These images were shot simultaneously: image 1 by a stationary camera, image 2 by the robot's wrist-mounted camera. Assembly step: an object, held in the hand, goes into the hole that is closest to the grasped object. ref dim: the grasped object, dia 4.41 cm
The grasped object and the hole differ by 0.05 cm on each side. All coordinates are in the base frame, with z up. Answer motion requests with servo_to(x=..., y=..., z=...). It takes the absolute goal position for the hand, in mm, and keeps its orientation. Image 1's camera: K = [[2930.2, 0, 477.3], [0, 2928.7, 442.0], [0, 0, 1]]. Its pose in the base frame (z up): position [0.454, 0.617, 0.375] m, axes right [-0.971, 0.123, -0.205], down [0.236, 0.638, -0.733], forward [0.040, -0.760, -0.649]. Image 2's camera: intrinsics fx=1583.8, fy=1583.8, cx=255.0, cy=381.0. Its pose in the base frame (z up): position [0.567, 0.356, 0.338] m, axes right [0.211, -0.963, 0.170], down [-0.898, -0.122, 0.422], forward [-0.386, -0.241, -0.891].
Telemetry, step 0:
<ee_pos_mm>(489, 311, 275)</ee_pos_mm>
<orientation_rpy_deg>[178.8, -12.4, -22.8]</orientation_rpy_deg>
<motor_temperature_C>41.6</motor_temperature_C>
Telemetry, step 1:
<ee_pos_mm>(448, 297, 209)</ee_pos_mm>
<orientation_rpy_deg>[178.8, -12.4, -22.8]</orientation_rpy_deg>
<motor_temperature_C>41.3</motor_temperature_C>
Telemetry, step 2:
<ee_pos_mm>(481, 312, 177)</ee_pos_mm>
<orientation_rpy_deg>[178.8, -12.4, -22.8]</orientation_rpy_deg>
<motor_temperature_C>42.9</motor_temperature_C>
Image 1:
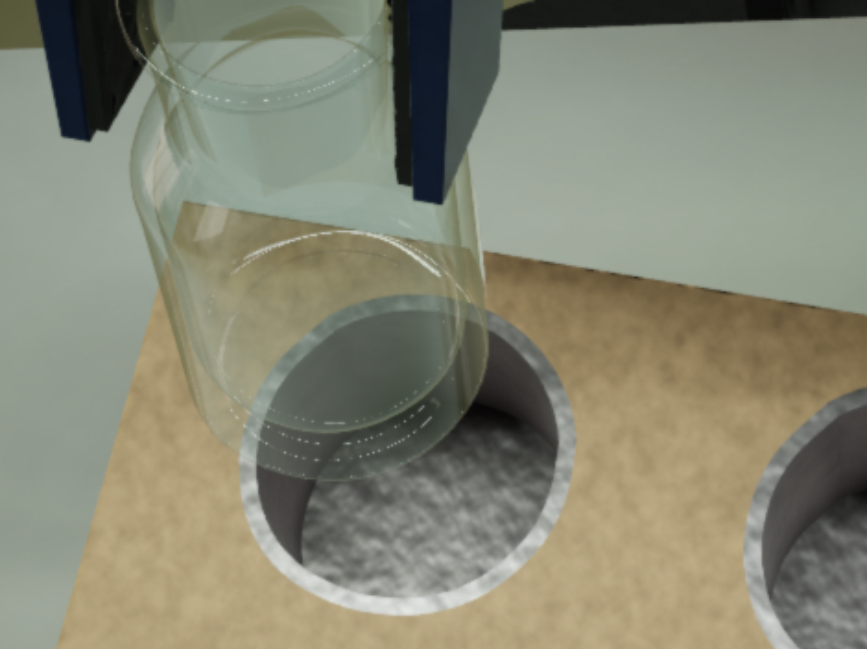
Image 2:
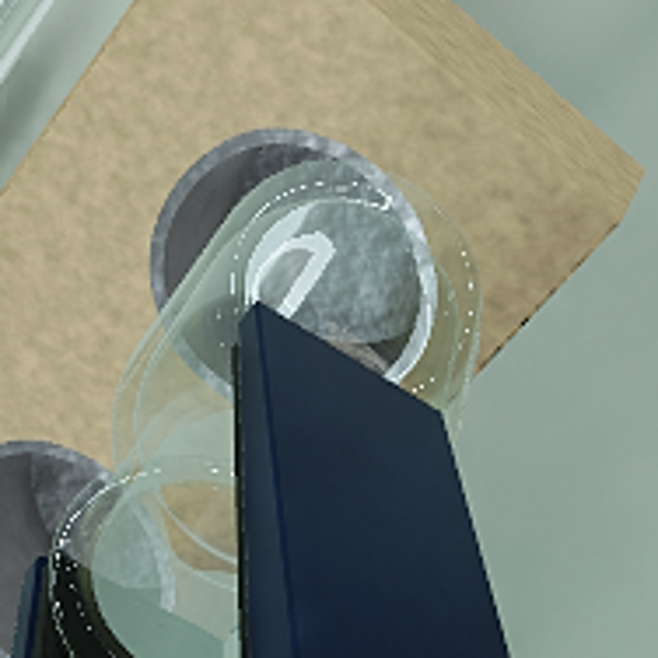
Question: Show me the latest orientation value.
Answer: [178.8, -12.4, -22.8]
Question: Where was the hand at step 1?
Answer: (448, 297, 209)
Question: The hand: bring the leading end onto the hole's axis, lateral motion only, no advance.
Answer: servo_to(x=475, y=323, z=171)
